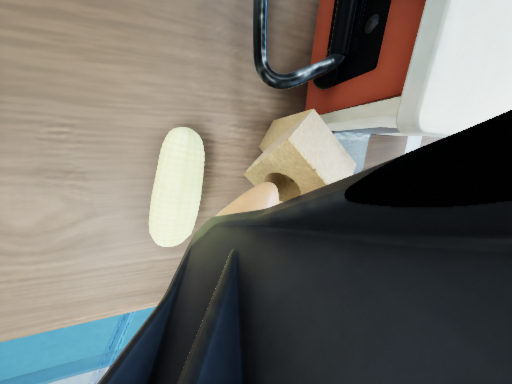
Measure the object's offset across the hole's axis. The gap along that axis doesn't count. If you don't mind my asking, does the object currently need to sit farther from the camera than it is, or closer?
farther

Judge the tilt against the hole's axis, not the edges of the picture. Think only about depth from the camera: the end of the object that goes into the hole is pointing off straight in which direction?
Toward the camera

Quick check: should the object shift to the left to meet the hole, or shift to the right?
It should shift to the right.
